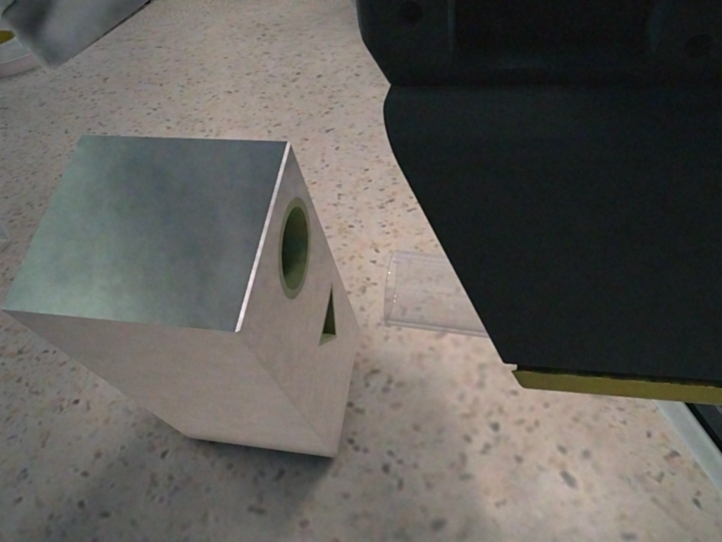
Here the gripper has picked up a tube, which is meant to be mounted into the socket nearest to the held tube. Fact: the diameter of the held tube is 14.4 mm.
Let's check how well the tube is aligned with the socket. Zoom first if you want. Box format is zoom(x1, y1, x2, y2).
zoom(160, 120, 450, 410)
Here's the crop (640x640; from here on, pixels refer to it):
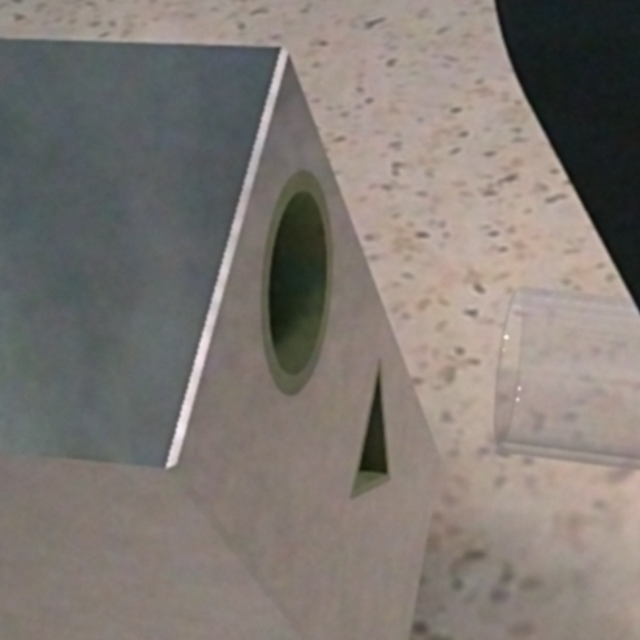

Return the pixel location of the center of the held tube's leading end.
(508, 368)

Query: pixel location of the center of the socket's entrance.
(299, 283)

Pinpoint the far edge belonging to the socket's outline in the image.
(326, 287)

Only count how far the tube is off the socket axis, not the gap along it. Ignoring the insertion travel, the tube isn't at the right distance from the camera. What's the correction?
Move it farther from the camera.

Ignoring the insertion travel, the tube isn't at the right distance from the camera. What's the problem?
It's too close to the camera.

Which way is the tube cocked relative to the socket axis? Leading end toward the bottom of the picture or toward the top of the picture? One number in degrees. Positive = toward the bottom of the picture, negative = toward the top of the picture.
-2

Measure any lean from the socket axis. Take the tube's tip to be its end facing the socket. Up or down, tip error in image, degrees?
Up 2°

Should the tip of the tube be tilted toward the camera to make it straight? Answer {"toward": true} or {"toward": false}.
{"toward": false}

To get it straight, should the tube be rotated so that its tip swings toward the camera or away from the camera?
Away from the camera
